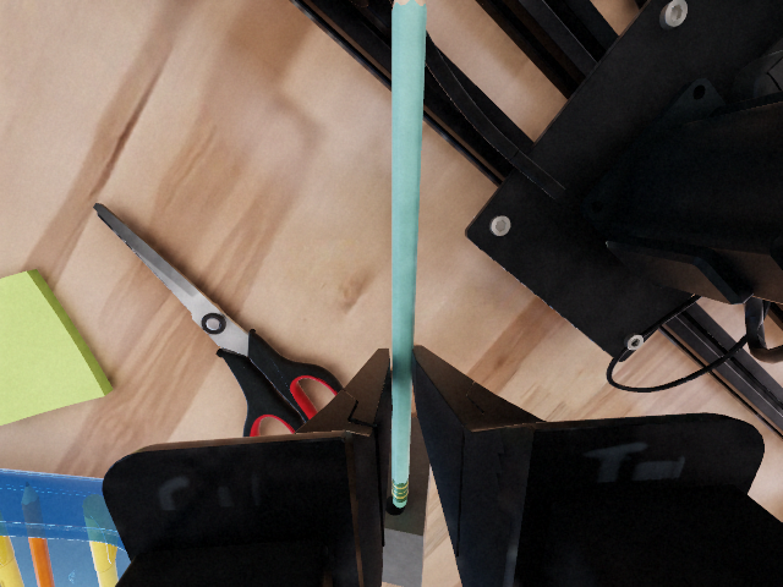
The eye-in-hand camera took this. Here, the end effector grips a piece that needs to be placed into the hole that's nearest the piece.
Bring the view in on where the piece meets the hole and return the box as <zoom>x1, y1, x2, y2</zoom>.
<zoom>340, 410, 470, 540</zoom>
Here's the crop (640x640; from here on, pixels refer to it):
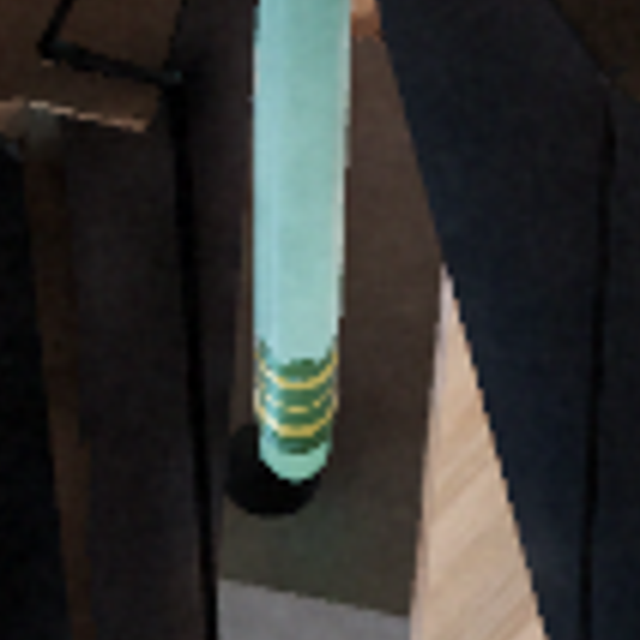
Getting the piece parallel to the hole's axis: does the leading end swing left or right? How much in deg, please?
0°
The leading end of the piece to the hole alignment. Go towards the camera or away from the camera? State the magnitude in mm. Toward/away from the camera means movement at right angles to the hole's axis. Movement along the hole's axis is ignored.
away, 0.4 mm
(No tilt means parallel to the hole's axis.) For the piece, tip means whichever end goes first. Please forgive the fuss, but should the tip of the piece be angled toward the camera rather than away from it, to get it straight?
Yes
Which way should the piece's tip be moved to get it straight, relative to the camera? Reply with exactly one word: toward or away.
toward
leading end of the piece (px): (294, 449)
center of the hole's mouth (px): (270, 466)
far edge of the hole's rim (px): (271, 418)
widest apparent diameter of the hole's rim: 104 px
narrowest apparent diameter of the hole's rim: 99 px
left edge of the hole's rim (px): (218, 465)
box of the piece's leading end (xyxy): [261, 415, 328, 485]
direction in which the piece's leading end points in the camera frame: [0.00, 0.90, 0.44]
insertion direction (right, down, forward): [0.00, 0.95, 0.30]
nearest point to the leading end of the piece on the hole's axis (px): (270, 445)
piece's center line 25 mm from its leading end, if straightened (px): (296, 243)
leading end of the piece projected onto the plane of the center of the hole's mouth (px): (294, 471)
